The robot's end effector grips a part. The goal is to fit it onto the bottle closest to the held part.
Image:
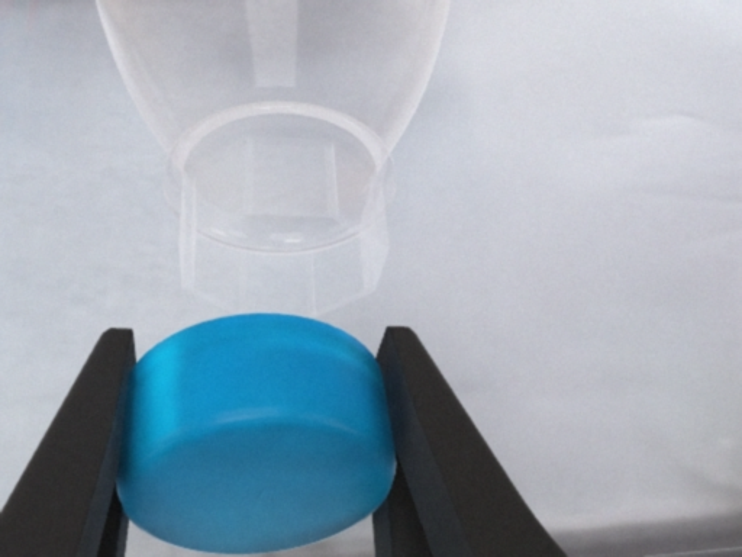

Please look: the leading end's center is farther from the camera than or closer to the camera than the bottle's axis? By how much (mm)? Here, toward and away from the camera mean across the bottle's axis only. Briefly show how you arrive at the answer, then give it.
Leading end at [256, 396], bottle at [283, 268]
Gap along the axis ≈ 12.6 mm
Pushed straight on, it lands at [256, 311]
Its miss has a component of 41.6 px farther from the camera
Scale that way ≈ 3.9 px/mm
Offset = 41.6 / 3.9 = 10.7 mm
Final answer: 10.7 mm farther

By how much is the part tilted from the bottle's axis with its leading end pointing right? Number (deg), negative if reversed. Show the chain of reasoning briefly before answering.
Leading end at [256, 396]
10 mm back along its center line: [259, 464]
If it were straight, that would be at [256, 472]
The difference has a component of 3.4 px right
At about 8.39 px/mm, that's 3.4 / 8.39 = 0.4 mm
Its back end leans asin(0.4 / 10) = 2° that way, so its leading end points left
Final answer: -2

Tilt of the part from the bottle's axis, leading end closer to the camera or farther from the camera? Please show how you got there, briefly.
If it were straight, the part would be seen about 67° from end-on
It's seen about 54° from end-on
Its back end leans 67 - 54 = 13° closer to the camera, so its leading end points farther from the camera
Final answer: farther
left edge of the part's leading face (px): [124, 404]
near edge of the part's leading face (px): [252, 310]
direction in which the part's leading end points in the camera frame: [-0.14, -0.71, 0.69]
